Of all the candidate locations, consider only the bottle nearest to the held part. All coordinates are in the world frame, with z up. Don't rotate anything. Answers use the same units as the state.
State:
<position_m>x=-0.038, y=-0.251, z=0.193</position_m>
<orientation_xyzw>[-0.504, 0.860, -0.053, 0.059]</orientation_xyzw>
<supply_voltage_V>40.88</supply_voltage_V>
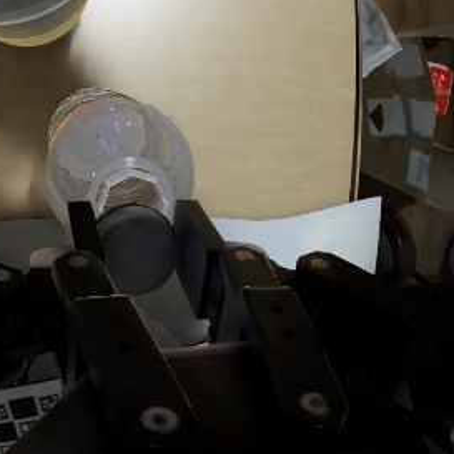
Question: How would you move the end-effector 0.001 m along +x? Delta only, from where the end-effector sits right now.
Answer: x=0.001, y=0.000, z=0.000
